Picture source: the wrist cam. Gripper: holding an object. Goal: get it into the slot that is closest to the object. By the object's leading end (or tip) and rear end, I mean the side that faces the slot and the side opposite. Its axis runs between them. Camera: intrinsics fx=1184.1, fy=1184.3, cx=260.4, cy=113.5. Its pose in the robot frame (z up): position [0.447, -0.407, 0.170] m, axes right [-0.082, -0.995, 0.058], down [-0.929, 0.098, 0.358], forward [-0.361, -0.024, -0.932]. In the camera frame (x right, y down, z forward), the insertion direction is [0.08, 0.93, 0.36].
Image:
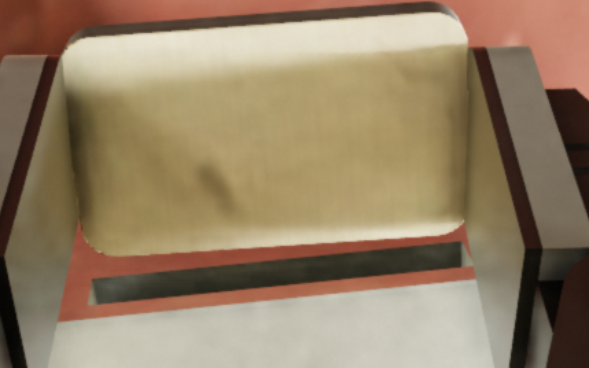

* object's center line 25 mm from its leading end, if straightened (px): (260, 48)
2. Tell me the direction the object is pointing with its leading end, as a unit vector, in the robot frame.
[-1.00, 0.00, -0.01]
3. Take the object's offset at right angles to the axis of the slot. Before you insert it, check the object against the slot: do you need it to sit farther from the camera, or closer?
Farther
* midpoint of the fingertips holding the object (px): (267, 134)
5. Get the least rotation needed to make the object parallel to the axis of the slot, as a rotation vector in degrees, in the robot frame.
[0, 0, 0]
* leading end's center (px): (277, 237)
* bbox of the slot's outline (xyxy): [87, 241, 474, 305]
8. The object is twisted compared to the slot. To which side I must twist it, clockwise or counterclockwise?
Counterclockwise
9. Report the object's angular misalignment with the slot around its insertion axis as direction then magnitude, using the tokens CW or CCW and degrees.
CW 4
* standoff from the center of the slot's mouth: 7.5 mm
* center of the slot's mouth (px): (279, 272)
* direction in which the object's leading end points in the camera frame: [0.08, 0.93, 0.37]
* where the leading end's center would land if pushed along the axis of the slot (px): (281, 290)
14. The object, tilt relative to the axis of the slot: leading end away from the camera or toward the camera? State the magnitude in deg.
0°
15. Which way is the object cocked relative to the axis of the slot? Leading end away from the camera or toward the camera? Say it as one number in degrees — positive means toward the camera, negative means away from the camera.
0
